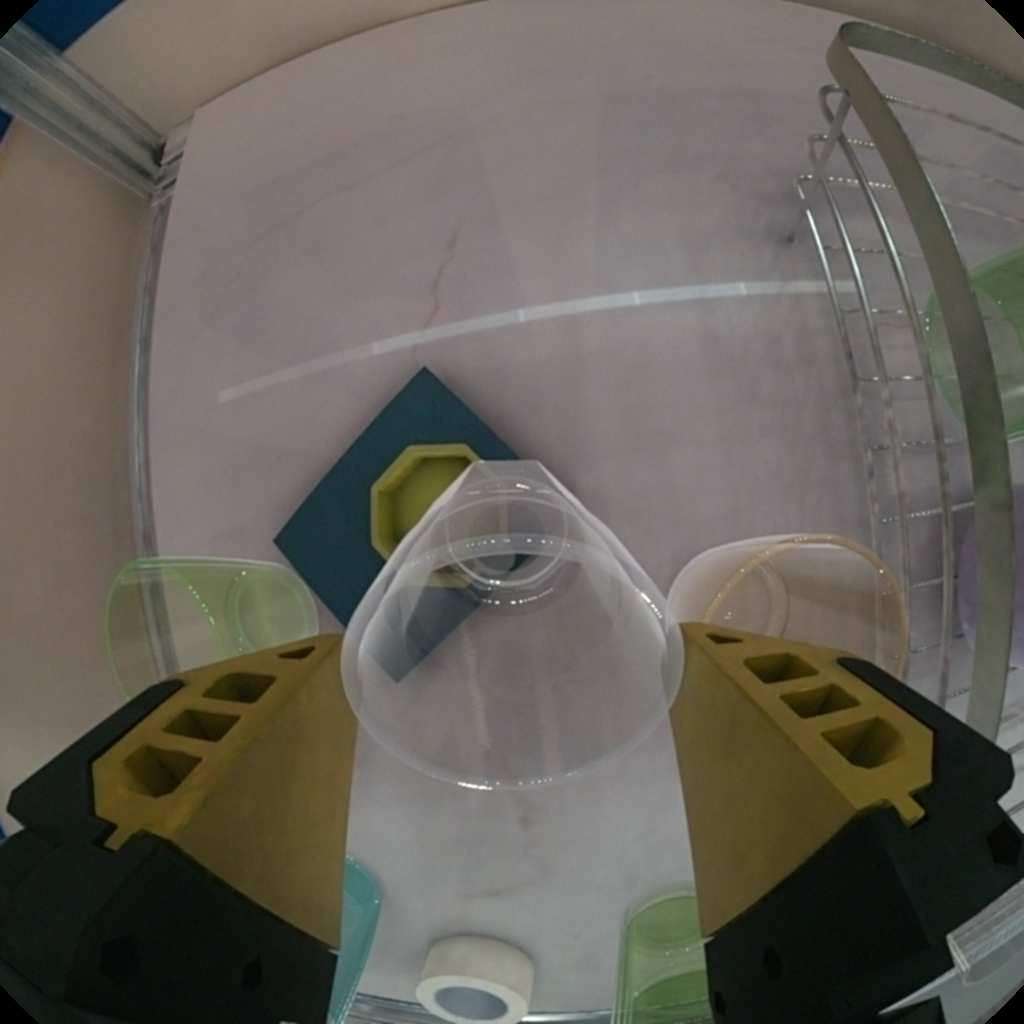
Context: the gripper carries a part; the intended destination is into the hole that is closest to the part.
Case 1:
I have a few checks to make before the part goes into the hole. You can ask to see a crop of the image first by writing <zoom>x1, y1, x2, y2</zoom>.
<zoom>300, 250, 740, 690</zoom>
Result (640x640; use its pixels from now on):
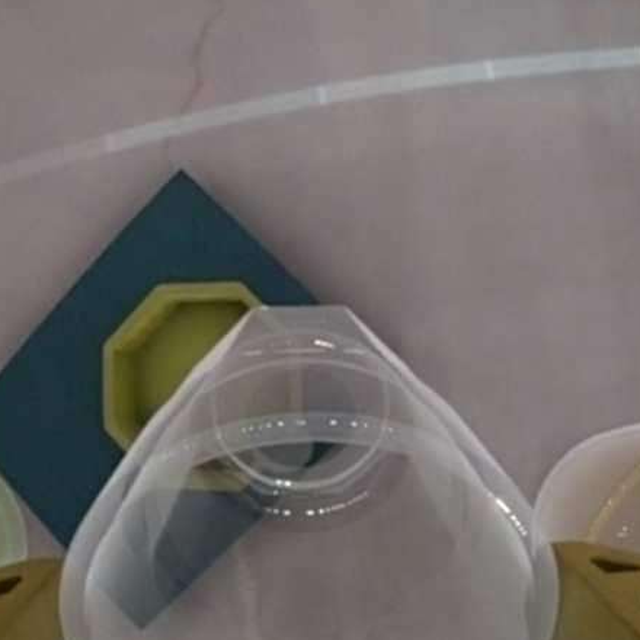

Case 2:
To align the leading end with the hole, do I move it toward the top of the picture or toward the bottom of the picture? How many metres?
Up, 0.003 m

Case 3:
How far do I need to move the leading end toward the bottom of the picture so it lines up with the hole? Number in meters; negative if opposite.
-0.003

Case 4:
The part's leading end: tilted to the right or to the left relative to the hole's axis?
Left

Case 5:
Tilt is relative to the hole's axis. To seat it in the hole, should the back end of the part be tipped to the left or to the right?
left

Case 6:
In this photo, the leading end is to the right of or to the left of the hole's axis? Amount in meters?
Right, 0.031 m

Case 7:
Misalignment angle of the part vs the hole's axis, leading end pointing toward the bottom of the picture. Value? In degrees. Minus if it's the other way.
-22.4

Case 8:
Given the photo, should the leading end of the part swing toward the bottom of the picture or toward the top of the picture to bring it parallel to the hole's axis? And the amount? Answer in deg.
Down, 22.4°

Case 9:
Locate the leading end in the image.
[300, 404]

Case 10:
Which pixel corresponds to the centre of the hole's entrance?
[198, 386]

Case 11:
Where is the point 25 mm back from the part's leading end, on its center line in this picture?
[302, 462]

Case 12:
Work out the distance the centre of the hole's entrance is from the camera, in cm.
18.4 cm

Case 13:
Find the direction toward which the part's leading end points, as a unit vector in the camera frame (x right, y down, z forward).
[-0.03, -0.39, 0.92]

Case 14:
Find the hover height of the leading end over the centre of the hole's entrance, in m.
0.028 m

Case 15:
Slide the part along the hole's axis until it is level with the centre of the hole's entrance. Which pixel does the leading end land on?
[315, 400]
